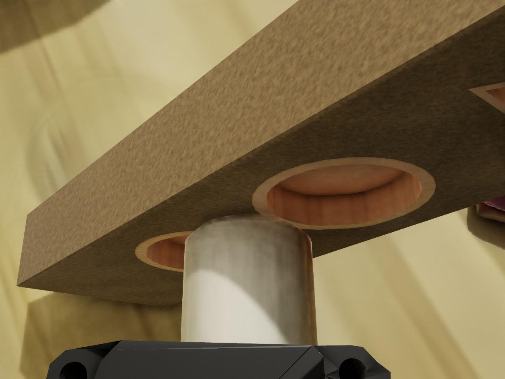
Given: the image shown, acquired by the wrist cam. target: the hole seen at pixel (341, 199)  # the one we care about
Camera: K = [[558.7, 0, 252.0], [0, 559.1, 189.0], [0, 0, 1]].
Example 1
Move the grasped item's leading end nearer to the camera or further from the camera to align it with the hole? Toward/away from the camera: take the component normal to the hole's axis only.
Nearer
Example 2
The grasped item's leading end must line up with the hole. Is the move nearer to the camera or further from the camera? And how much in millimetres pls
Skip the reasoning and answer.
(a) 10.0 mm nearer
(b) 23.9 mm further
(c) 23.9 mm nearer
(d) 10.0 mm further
c
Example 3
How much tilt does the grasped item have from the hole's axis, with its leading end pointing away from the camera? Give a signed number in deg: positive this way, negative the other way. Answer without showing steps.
+1
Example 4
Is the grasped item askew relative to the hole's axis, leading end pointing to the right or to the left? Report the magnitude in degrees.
1° right
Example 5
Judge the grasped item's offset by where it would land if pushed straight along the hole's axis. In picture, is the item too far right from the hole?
No
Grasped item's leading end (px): (248, 233)
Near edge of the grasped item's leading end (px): (242, 212)
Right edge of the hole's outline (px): (421, 194)
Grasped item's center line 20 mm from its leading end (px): (248, 289)
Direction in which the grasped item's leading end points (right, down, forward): [-0.01, -0.91, 0.42]
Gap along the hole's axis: 1.4 mm
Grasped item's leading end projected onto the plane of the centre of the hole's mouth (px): (248, 230)
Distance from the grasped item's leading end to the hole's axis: 39.5 mm
